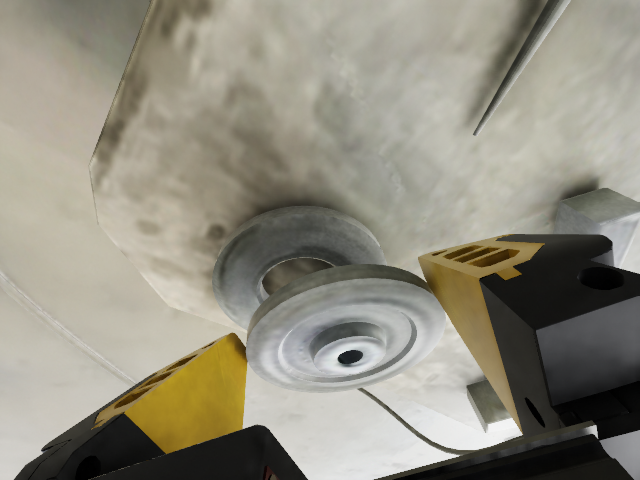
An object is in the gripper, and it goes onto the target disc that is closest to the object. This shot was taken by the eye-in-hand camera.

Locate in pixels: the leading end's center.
[344, 333]
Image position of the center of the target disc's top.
[303, 292]
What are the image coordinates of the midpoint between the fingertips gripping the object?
[328, 308]
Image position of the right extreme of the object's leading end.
[437, 318]
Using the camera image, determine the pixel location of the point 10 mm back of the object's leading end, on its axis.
[348, 351]
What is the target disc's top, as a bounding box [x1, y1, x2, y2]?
[217, 223, 383, 342]
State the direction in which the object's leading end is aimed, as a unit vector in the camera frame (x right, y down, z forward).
[-0.13, -0.62, 0.77]
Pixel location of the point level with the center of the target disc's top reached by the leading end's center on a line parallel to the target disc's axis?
[337, 296]
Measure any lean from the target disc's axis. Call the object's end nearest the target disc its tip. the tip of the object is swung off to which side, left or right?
left
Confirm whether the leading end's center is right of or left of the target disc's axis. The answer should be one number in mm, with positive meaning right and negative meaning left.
+19.5
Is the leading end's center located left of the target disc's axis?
No
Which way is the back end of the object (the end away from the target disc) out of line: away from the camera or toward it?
Away from the camera
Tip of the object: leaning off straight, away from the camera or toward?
Toward
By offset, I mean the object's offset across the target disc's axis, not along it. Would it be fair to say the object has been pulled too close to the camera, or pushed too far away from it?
pushed
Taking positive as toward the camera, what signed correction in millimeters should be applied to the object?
+7.2 mm
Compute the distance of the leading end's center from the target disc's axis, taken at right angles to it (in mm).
20.8
